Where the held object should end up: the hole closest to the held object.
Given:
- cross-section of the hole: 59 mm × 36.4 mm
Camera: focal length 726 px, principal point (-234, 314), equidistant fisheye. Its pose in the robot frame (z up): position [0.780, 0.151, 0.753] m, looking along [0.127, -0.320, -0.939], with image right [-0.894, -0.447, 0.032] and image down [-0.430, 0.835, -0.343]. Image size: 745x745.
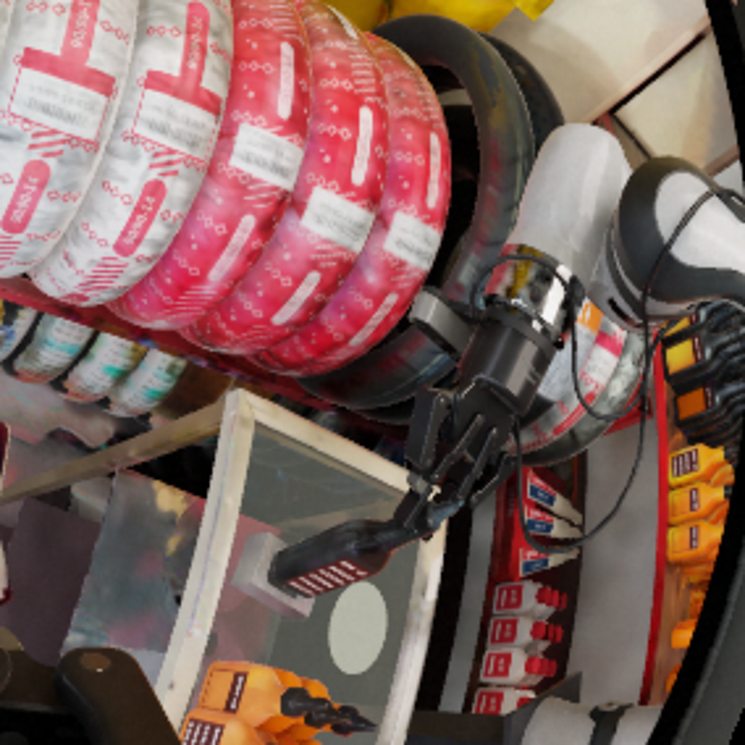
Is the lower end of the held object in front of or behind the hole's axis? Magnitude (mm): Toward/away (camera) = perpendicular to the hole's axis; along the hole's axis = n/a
Hard to tell from this view: somewhere between 5.0 mm in front and 11.0 mm behind. I'd look again from closer, or from another side.

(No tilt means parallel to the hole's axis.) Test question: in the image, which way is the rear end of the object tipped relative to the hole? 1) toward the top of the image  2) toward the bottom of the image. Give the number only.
1

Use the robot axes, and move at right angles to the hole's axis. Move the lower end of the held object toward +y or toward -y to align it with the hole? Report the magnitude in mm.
Unclear from this view: probably between 9.0 mm -y and 2.0 mm +y. I'd look again from closer, or from another side.

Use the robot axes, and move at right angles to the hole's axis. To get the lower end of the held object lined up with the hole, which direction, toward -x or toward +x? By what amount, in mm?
Can't tell exactly from this view: somewhere between 5.0 mm -x and 10.0 mm +x. A closer look or another angle would help.

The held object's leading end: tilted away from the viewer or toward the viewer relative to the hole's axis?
toward

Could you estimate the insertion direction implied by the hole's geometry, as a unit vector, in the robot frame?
[0.00, 0.00, -1.00]

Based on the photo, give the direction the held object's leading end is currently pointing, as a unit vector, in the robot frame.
[0.02, 0.22, -0.98]

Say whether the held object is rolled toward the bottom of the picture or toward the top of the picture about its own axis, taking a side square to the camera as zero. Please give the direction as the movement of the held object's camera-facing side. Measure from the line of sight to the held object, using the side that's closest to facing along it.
up
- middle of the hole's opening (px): (290, 575)
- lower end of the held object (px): (292, 575)
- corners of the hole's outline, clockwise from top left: (276, 545), (314, 569), (303, 604), (264, 581)
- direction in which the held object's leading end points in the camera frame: [-0.14, 0.51, 0.85]

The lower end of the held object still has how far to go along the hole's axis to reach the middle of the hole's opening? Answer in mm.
Unclear at this size: probably 0 to 59 mm. A closer look would settle it.
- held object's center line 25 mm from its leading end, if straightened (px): (309, 573)
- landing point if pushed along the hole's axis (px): (290, 575)
